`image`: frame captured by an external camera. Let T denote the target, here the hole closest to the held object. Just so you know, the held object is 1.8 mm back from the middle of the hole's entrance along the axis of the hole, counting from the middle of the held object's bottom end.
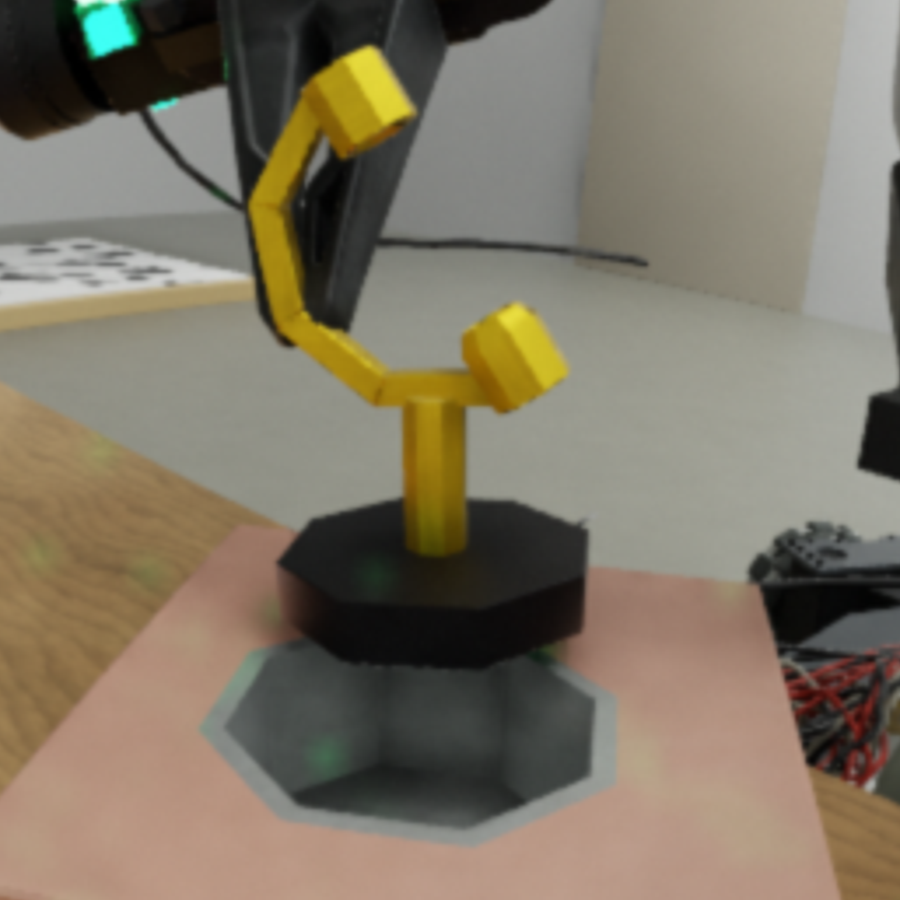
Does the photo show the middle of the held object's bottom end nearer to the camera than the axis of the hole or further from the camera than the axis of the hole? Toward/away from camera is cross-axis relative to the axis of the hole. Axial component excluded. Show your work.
Leading end at [438, 604], hole at [415, 714]
Gap along the axis ≈ 1.8 mm
Pushed straight in, it lands at [437, 614]
Its miss has a component of 100.2 px further from the camera
Scale that way ≈ 3.28 px/mm
Offset = 100.2 / 3.28 = 30.5 mm
Answer: Further
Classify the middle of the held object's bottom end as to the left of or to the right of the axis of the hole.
Right
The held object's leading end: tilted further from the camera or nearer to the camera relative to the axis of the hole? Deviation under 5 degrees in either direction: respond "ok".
ok
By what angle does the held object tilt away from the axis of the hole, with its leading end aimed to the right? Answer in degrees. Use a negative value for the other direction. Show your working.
Leading end at [438, 604]
50 mm back along its center line: [433, 282]
If it were straight, that would be at [461, 284]
The difference has a component of 28.0 px to the left
At about 6.98 px/mm, that's 28.0 / 6.98 = 4.0 mm
Its upper end leans asin(4.0 / 50) = 5° that way, so its leading end points to the right
Answer: 5
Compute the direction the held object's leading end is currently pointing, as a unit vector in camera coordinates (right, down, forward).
[-0.04, 0.94, 0.34]
